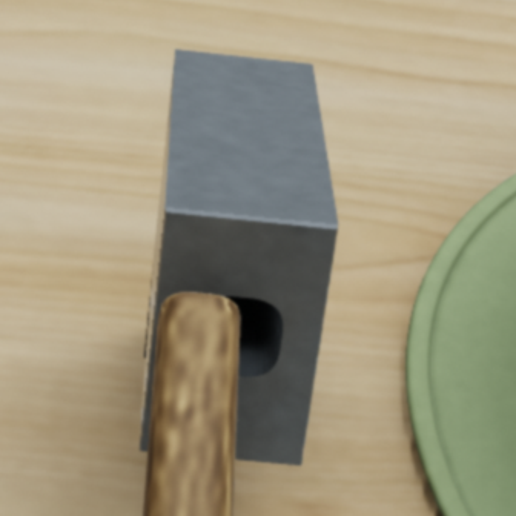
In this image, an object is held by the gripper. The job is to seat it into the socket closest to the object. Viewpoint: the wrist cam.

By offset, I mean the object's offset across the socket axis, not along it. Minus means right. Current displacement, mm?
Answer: 4 mm

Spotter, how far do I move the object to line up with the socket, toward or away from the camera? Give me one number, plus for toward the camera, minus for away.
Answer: -15 mm

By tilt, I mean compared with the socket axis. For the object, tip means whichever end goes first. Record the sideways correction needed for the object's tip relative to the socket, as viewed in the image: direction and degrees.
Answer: Left, 2°

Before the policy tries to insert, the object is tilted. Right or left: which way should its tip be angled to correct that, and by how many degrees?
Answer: Left, 2 degrees

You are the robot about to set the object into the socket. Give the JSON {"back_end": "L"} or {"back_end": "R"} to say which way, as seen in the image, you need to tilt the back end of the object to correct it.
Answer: {"back_end": "R"}

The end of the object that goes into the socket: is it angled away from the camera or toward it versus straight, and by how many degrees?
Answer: Toward the camera, 16°

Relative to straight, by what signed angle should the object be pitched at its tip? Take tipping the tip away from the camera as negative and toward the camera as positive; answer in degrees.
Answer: -16°
